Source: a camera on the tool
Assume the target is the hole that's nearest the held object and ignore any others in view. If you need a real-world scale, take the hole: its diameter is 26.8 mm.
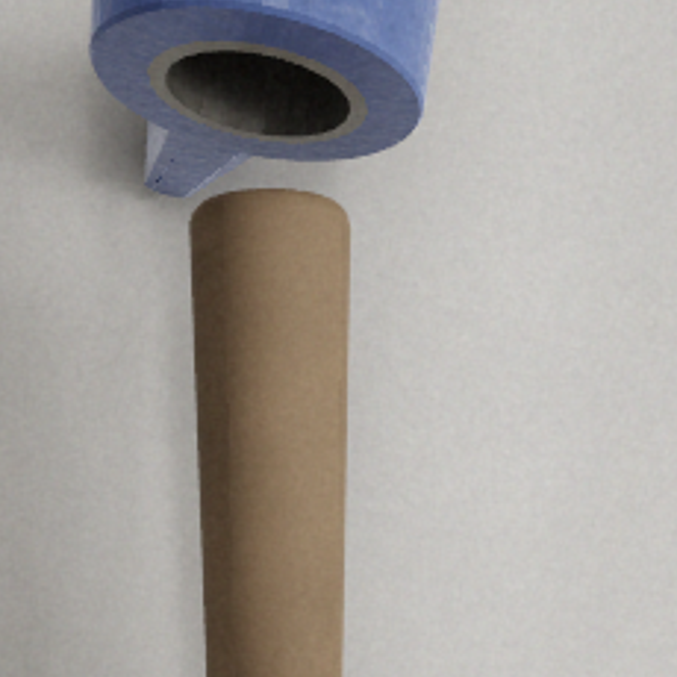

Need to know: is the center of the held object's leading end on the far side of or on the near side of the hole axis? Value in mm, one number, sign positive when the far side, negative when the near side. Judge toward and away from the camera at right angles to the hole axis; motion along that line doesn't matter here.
7.7
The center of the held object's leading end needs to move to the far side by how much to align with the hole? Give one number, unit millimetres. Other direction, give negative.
-7.7
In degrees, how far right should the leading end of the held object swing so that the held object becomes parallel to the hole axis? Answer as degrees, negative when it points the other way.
7
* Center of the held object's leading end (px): [269, 208]
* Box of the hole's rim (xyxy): [165, 50, 350, 136]
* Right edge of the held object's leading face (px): [348, 209]
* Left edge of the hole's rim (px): [165, 81]
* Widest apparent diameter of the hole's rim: 189 px
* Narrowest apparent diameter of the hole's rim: 79 px
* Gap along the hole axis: 11.5 mm
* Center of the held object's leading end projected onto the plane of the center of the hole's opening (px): [278, 123]
